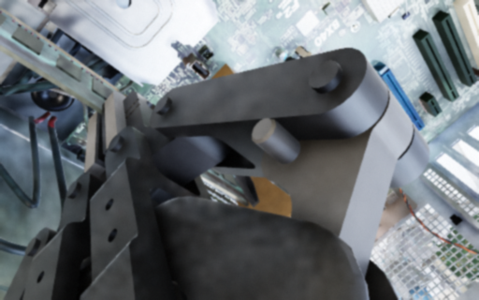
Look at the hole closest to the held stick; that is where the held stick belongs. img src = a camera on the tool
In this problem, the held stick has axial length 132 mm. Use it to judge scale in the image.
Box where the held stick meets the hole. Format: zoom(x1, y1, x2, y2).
zoom(30, 0, 320, 290)
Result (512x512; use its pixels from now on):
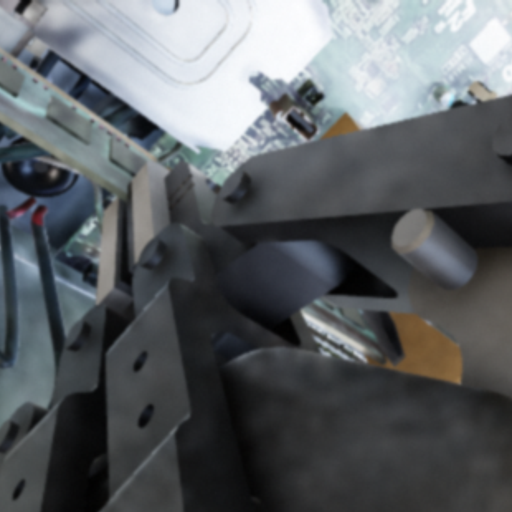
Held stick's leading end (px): (369, 329)
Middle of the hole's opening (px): (377, 318)
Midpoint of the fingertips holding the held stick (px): (170, 223)
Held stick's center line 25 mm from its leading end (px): (307, 287)
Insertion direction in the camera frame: [0.64, 0.48, 0.60]
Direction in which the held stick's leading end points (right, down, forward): [0.65, 0.49, 0.57]
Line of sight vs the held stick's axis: 51.8°
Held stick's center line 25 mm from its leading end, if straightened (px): (308, 288)
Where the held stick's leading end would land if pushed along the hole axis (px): (374, 332)
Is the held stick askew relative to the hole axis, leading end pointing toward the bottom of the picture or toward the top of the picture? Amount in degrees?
0.0°
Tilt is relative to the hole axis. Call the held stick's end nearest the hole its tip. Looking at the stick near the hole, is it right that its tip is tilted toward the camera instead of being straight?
Yes
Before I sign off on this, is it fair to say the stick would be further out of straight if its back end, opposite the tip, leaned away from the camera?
Yes
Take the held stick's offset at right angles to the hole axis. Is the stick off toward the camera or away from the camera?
toward the camera
